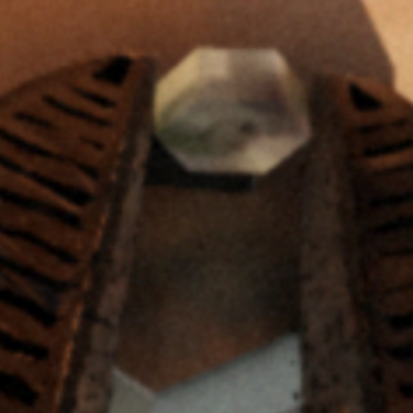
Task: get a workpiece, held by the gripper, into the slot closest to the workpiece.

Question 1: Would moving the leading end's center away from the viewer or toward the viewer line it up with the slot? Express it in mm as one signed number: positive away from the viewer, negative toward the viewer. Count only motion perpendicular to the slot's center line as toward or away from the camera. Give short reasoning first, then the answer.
Leading end at (226, 147), slot at (175, 153)
Gap along the axis ≈ 5.6 mm
Pushed straight in, it lands at (221, 178)
Its miss has a component of 19.6 px toward the viewer
Scale that way ≈ 9.76 px/mm
Offset = 19.6 / 9.76 = 2.0 mm
Final answer: 2.0
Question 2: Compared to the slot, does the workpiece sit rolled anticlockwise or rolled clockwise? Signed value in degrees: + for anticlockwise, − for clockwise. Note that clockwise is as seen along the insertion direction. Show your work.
Across its leading end, its midline runs from (178, 146) to (273, 148)
Matched to the slot, that would run from (179, 143) to (273, 151)
So it's rolled about 5° anticlockwise
Final answer: 5
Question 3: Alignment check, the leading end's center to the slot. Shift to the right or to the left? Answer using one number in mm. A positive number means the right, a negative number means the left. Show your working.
Leading end at (226, 147), slot at (175, 153)
Gap along the axis ≈ 5.6 mm
Pushed straight in, it lands at (221, 178)
Its miss has a component of 48.9 px to the right
Scale that way ≈ 11.14 px/mm
Offset = 48.9 / 11.14 = 4.4 mm
Final answer: -4.4
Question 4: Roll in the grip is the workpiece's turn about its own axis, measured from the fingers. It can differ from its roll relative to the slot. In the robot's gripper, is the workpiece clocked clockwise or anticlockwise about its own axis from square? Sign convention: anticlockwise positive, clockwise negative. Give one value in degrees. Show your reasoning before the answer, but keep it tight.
Across its leading end, its midline runs from (178, 146) to (273, 148)
Square in the fingers, that would run from (179, 142) to (273, 152)
So it's rolled about 6° anticlockwise
Final answer: 6
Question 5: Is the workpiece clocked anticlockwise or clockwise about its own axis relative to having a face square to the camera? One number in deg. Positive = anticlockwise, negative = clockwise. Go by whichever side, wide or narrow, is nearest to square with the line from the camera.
9
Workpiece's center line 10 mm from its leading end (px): (236, 82)
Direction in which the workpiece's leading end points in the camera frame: [-0.10, 0.61, 0.78]
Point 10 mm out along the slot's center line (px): (181, 95)
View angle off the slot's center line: 30°
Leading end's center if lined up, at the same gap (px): (178, 121)
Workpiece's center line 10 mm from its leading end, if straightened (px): (235, 86)
